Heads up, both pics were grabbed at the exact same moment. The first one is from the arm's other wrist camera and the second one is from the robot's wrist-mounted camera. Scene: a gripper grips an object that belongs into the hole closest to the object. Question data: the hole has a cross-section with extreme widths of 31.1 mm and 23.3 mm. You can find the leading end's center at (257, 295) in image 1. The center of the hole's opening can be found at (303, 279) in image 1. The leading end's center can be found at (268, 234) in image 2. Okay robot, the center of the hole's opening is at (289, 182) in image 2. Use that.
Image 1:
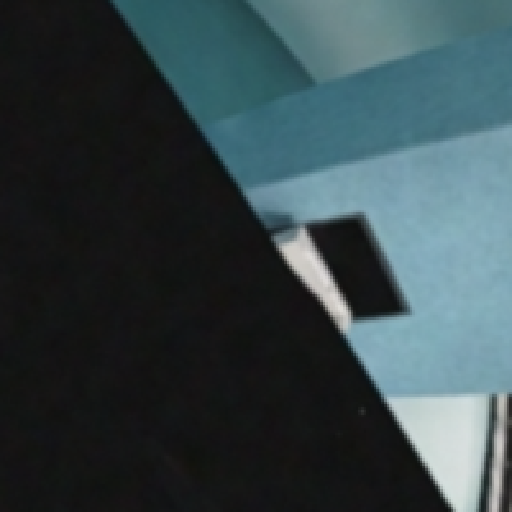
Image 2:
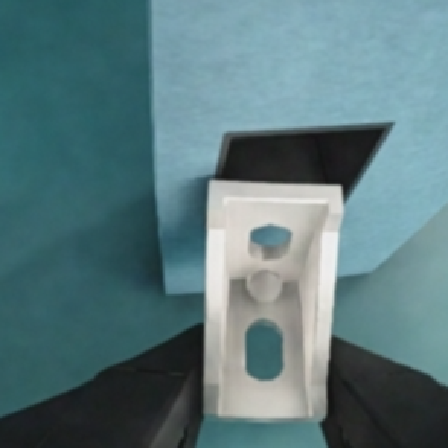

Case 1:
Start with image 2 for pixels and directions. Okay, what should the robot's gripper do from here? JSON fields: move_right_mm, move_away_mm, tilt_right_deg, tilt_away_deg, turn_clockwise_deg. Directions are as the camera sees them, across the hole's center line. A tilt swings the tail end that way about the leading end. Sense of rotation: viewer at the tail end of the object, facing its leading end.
{"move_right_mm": 4.8, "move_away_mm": -4.4, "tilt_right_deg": 7, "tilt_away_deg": 13, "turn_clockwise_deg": 4}
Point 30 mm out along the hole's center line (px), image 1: (245, 424)
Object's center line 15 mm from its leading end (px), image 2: (269, 320)
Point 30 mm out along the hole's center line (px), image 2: (325, 372)
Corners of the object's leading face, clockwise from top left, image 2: (204, 179), (345, 184), (316, 274), (207, 271)
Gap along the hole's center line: 6.4 mm
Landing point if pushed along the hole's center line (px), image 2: (262, 198)
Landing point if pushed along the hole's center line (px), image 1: (268, 269)

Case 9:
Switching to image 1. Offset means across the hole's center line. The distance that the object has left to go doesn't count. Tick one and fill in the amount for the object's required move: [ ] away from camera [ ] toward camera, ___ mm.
Toward camera, 1.1 mm

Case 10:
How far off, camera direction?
1.1 mm too far from the camera.
